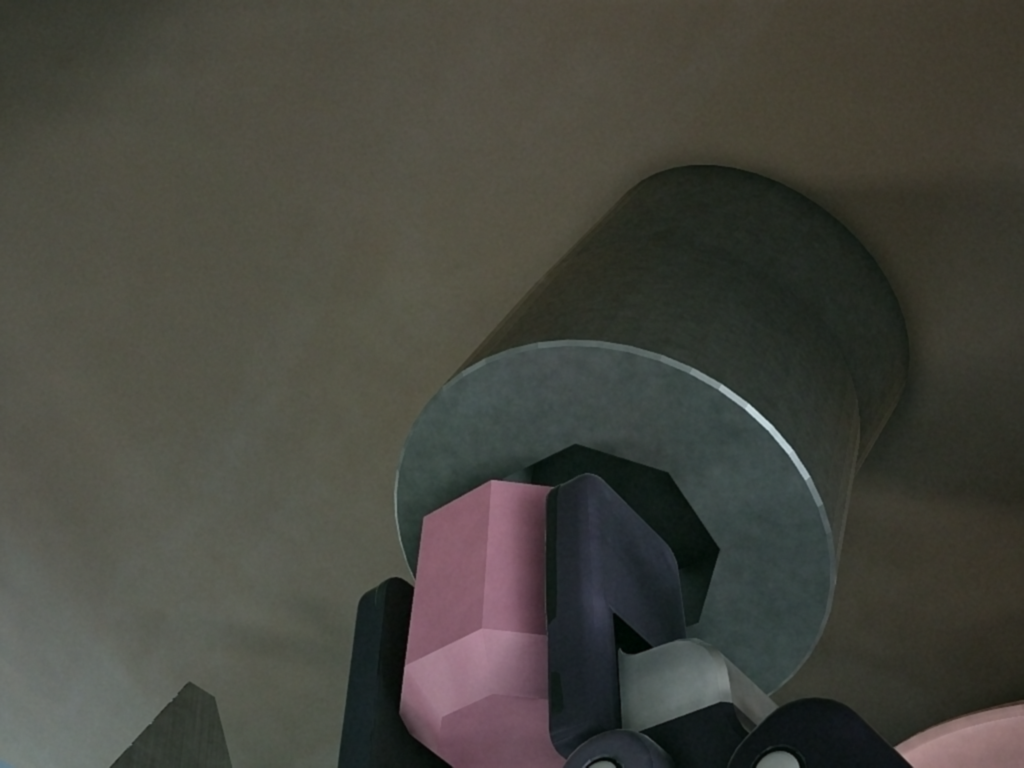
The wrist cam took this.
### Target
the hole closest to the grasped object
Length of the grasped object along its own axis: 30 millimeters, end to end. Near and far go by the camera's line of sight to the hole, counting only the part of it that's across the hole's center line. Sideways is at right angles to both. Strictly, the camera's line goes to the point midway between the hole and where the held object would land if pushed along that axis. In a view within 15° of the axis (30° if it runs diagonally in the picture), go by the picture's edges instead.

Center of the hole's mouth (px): (600, 550)
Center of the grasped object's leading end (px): (521, 556)
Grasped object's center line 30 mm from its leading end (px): (515, 743)
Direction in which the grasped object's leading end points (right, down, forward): [0.03, -0.62, 0.79]
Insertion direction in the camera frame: [0.33, -0.42, 0.84]
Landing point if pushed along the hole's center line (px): (537, 528)
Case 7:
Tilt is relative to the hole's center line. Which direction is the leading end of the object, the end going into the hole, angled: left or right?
left
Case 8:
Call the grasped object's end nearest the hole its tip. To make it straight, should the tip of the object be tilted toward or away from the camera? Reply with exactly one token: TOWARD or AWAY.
AWAY
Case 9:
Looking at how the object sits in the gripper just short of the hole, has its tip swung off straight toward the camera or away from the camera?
Its tip has swung 4° toward the camera.
